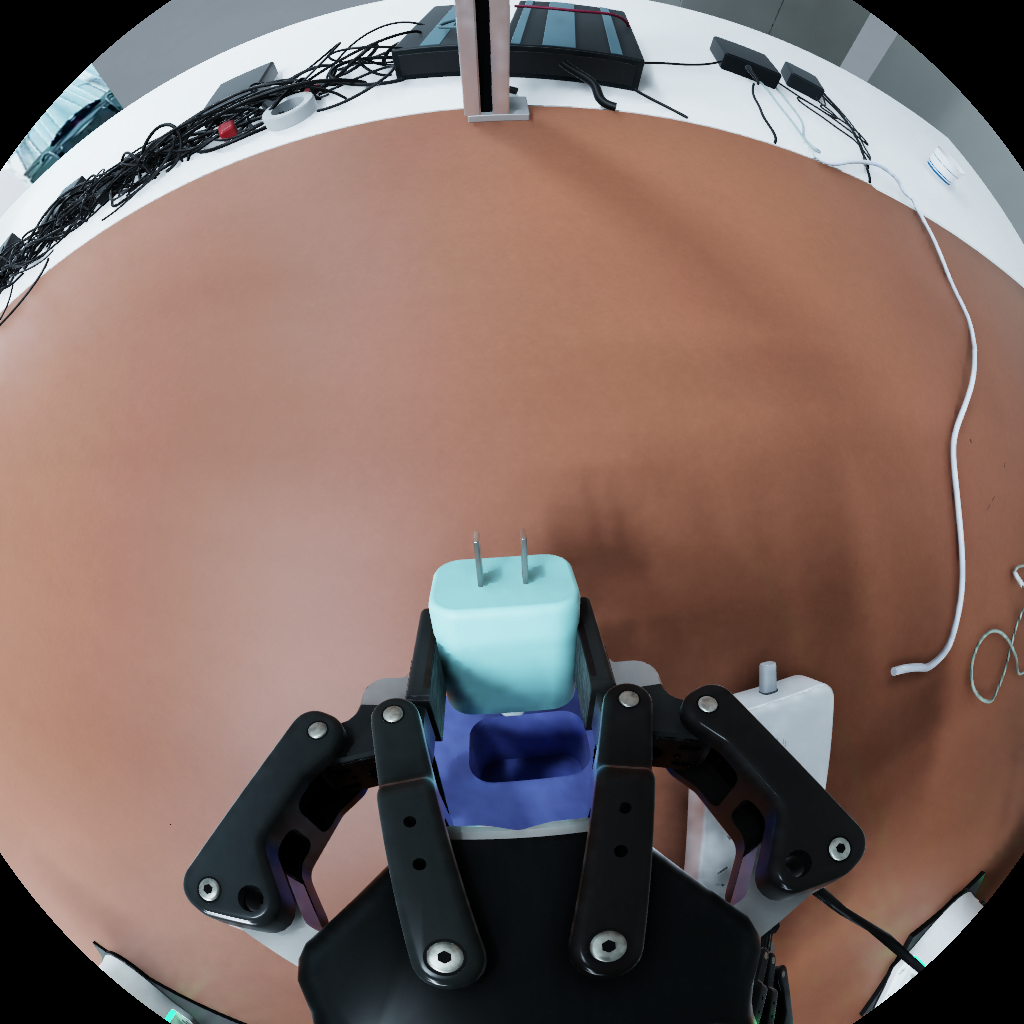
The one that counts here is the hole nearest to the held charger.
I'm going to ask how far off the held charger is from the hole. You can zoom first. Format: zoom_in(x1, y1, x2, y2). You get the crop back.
zoom_in(350, 410, 800, 860)
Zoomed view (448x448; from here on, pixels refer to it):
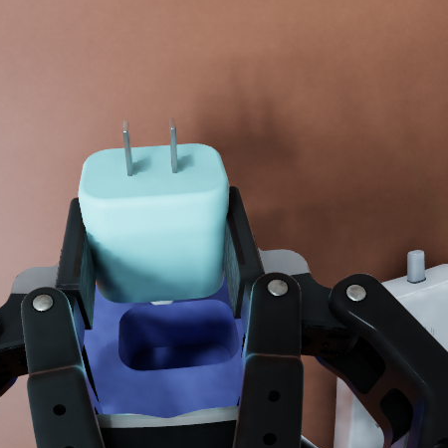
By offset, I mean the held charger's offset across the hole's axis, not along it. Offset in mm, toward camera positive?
-9.2 mm
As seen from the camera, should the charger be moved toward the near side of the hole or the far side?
near
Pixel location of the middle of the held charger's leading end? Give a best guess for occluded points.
(162, 300)
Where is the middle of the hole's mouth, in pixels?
(177, 333)
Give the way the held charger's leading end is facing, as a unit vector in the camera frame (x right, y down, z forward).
[0.05, 0.91, 0.41]
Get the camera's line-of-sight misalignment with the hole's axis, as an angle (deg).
34
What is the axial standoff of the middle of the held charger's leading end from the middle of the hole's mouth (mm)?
10.2
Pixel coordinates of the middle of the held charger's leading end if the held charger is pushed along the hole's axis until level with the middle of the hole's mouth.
(164, 316)
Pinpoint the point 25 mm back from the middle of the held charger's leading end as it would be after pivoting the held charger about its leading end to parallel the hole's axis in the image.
(156, 254)
